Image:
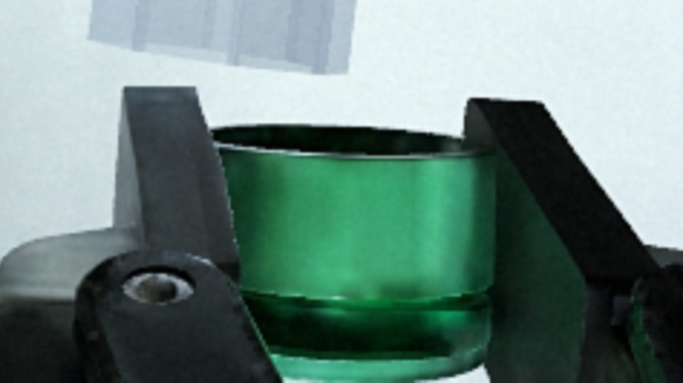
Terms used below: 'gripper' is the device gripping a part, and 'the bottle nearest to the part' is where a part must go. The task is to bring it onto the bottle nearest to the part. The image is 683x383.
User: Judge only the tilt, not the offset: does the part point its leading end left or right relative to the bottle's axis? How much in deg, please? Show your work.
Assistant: Leading end at (336, 138)
10 mm back along its center line: (334, 243)
If it were straight, that would be at (323, 242)
The difference has a component of 11.0 px right
At about 10.56 px/mm, that's 11.0 / 10.56 = 1.0 mm
Its back end leans asin(1.0 / 10) = 6° that way, so its leading end points left
Final answer: Left, 6°
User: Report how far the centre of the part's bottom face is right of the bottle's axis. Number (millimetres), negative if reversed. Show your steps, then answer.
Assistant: Leading end at (336, 138), bottle at (217, 57)
Gap along the axis ≈ 6.2 mm
Pushed straight on, it lands at (344, 74)
Its miss has a component of 127.7 px right
Scale that way ≈ 10.45 px/mm
Offset = 127.7 / 10.45 = 12.2 mm
Final answer: +12.2
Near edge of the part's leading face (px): (340, 154)
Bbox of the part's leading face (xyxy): [178, 123, 497, 156]
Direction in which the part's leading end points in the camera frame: [0.03, -1.00, 0.06]
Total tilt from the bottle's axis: 6°
